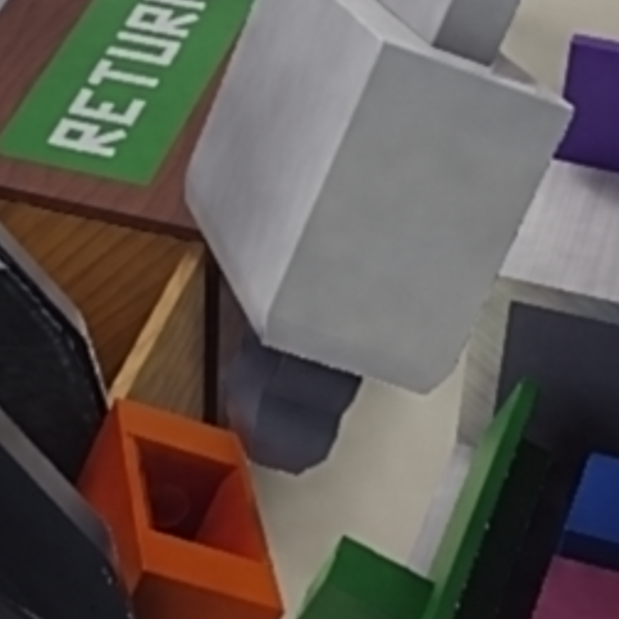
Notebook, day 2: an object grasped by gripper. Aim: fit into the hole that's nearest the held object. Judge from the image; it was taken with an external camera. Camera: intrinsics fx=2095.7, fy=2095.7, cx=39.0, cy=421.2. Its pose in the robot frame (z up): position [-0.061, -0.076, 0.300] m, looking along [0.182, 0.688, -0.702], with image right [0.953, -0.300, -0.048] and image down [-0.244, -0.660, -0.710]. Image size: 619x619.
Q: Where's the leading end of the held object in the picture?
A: (261, 446)

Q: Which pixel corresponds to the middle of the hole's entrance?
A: (194, 498)

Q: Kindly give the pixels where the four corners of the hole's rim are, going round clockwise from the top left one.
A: (137, 441), (231, 471), (254, 559), (153, 527)

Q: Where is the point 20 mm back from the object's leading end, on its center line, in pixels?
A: (344, 255)

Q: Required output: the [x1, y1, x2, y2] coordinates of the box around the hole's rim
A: [137, 441, 254, 559]

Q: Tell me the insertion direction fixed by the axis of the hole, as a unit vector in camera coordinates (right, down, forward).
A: [-0.37, 0.82, 0.43]

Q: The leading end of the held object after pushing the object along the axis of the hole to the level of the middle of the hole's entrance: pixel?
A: (229, 510)

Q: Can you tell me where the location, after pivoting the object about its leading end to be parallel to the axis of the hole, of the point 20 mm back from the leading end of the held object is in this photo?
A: (353, 265)

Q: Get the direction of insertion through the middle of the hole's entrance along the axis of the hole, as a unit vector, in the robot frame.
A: [-0.47, -0.14, -0.87]

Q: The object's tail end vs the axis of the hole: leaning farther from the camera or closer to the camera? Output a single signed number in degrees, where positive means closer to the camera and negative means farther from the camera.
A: -6

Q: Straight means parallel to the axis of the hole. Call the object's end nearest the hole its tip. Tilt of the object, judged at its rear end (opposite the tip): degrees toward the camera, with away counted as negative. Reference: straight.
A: -6°

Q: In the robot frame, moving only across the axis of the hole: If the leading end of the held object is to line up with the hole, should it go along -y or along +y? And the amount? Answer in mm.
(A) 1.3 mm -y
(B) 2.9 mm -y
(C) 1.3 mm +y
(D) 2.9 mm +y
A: C

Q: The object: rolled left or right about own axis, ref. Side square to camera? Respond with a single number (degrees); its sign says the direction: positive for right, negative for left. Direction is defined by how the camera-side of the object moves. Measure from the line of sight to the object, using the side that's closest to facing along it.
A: 19

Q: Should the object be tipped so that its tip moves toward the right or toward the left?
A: Its tip should move toward the left.

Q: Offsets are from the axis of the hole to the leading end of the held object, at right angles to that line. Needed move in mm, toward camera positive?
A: 1.2 mm

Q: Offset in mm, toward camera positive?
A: -1.2 mm

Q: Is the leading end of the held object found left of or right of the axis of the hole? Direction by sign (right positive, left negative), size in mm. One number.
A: 3.6

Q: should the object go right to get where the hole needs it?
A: no

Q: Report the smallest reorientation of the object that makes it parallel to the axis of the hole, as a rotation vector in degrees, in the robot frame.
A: [6, -1, -3]
